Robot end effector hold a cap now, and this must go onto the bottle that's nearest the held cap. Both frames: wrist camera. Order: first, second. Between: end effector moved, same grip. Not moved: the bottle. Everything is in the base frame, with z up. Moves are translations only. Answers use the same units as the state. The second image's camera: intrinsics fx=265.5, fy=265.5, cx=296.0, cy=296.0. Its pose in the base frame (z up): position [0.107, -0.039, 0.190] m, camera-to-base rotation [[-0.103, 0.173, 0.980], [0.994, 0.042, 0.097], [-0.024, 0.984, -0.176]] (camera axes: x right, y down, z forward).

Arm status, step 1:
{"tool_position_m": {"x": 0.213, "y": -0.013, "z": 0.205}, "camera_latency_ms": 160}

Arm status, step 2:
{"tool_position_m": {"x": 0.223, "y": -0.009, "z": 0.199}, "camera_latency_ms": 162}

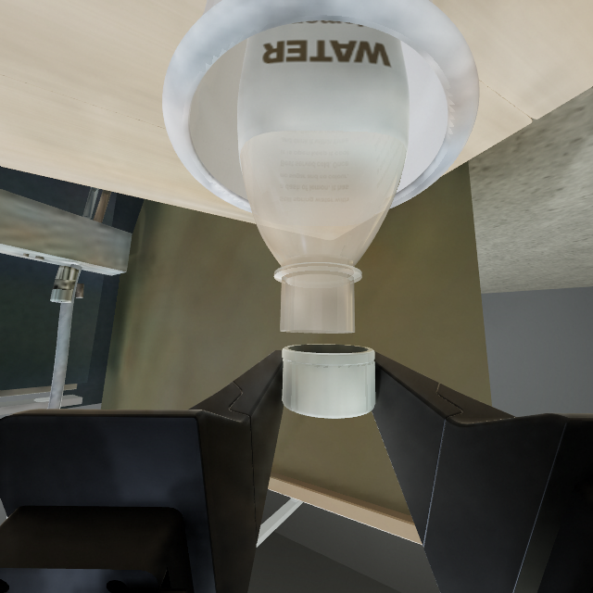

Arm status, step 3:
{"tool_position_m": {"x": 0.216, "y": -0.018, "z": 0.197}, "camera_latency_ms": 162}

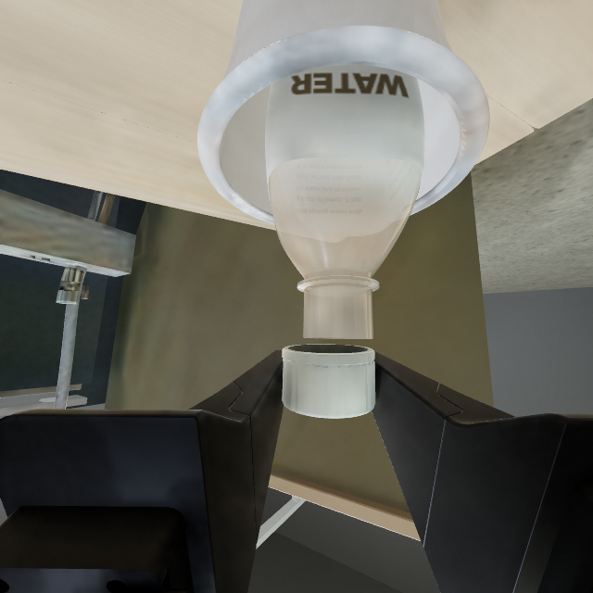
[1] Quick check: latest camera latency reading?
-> 162 ms
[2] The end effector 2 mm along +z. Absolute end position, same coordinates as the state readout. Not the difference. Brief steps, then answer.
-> Now at {"x": 0.216, "y": -0.018, "z": 0.197}
Move by {"x": 0.000, "y": 0.000, "z": 0.002}
x: 0.216 + 0.000 = 0.216
y: -0.018 + 0.000 = -0.018
z: 0.197 + 0.002 = 0.199
Answer: {"x": 0.216, "y": -0.018, "z": 0.199}
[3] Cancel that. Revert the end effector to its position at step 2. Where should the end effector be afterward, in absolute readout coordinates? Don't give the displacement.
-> {"x": 0.223, "y": -0.009, "z": 0.199}
